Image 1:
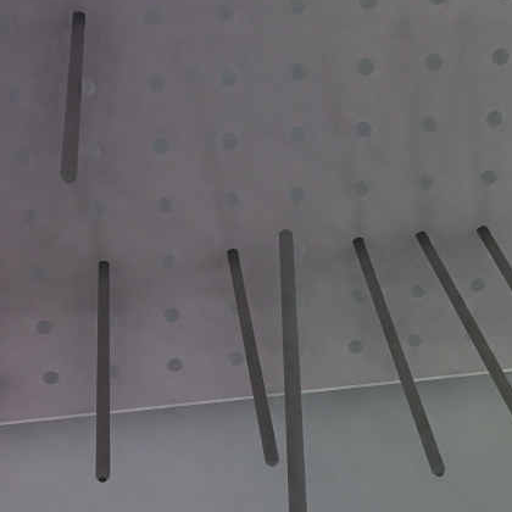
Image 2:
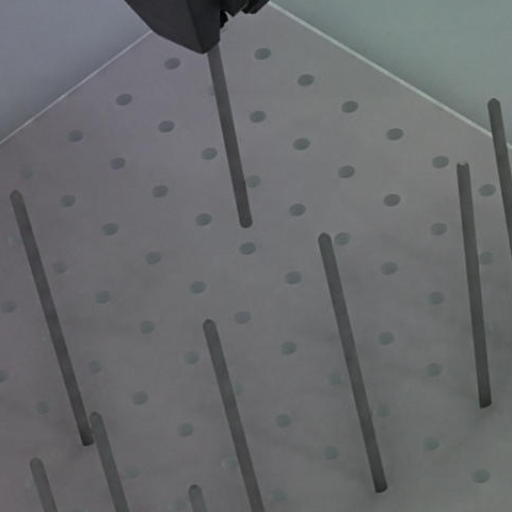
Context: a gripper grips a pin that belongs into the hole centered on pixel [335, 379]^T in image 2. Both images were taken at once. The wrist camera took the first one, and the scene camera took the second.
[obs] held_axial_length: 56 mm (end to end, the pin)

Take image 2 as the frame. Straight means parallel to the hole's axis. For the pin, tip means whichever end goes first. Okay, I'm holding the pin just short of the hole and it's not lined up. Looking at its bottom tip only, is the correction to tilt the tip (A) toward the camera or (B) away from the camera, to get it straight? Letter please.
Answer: A
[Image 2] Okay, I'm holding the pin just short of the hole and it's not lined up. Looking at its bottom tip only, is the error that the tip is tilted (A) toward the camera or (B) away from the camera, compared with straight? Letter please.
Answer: B
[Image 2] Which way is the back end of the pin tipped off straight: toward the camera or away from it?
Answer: The back end is tipped toward the camera.
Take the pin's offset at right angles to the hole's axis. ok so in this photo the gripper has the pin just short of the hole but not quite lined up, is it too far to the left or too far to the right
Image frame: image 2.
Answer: too far to the left
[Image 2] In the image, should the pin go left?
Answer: No
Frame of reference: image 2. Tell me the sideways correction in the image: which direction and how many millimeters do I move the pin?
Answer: Right, 7 mm
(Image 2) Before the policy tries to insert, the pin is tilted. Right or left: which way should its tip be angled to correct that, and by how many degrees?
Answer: Right, 1.7 degrees
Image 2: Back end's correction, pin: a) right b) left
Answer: b
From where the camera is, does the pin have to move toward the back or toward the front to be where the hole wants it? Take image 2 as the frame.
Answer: back
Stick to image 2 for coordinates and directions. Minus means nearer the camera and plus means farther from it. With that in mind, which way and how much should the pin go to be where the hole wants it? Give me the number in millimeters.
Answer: +1 mm
